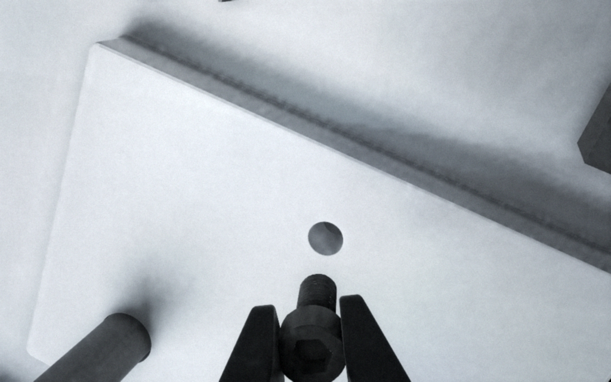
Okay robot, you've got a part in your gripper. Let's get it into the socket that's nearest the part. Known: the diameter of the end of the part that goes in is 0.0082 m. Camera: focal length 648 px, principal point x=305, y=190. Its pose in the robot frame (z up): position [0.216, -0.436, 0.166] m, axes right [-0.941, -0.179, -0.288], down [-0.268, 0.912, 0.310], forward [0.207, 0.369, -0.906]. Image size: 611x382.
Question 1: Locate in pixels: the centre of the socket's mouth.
x=325, y=238

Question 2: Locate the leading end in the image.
x=318, y=289

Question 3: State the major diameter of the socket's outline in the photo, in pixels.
36

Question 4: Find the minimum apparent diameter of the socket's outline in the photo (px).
31

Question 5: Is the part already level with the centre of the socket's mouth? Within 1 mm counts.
no

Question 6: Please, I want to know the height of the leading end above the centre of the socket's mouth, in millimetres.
22.4

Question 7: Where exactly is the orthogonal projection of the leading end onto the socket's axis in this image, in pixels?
x=299, y=277

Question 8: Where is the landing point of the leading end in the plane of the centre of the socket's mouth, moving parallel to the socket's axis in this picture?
x=342, y=249

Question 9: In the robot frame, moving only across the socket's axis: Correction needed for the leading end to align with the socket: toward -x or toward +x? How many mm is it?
4.8 mm +x

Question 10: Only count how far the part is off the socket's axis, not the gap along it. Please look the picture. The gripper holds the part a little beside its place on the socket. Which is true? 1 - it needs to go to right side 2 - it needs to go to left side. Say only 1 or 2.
2

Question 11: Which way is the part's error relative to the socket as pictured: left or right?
Right

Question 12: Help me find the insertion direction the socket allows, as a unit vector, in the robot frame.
[0.00, 0.00, -1.00]

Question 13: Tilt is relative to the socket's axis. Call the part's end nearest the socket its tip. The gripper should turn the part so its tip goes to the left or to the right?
So the tip goes to the right.

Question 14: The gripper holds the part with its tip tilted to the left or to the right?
The tip is tilted to the left.

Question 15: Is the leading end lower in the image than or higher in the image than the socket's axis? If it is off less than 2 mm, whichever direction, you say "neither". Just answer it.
lower

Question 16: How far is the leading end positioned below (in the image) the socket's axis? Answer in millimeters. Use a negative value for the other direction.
2.5

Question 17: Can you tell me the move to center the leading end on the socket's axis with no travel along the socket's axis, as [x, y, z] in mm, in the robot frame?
[4.8, -1.6, 0.0]

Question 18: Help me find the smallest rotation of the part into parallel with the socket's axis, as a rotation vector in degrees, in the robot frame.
[-5, 12, 0]

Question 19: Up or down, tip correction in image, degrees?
Up 3°

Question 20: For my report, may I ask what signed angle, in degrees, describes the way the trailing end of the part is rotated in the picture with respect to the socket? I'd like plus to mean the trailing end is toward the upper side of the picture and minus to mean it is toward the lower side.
+3°
